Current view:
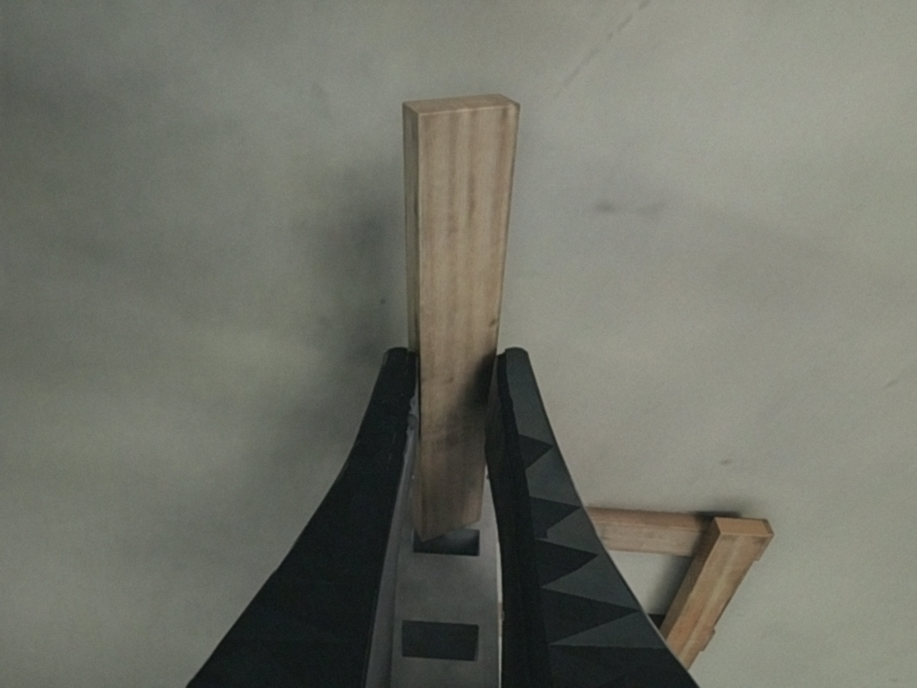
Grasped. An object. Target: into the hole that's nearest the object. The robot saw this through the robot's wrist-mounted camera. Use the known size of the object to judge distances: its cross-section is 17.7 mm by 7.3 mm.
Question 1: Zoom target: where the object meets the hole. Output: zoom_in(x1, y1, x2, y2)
zoom_in(280, 350, 600, 670)
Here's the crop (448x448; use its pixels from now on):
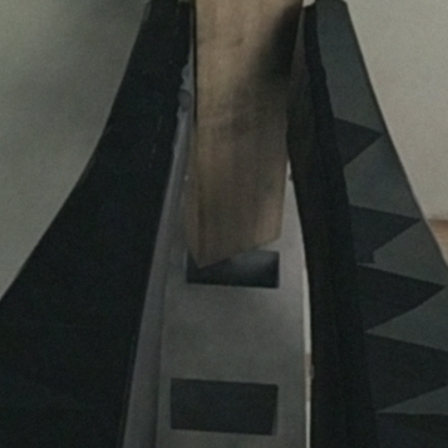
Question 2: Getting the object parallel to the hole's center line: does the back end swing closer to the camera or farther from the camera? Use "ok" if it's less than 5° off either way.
ok
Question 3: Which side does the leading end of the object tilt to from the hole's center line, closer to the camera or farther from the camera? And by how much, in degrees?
farther, 1°
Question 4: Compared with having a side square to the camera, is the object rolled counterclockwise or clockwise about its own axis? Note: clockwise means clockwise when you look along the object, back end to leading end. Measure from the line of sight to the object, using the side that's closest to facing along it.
counterclockwise
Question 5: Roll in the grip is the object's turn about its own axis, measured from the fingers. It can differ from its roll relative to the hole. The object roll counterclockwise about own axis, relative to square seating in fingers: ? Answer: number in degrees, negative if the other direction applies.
25
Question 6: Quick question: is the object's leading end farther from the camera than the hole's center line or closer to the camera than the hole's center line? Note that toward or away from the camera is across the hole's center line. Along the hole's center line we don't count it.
farther
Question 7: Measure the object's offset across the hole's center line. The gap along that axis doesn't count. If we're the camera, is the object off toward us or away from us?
away from us
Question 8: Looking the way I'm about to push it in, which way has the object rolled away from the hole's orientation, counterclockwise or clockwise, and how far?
Counterclockwise, 27°.
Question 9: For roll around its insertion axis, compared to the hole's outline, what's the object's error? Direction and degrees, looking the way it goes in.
Counterclockwise 27°
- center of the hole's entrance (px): [231, 266]
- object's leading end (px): [233, 239]
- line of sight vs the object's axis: 35°
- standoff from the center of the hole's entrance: 6.4 mm
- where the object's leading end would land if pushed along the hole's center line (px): [232, 259]
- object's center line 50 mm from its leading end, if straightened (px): [243, 43]
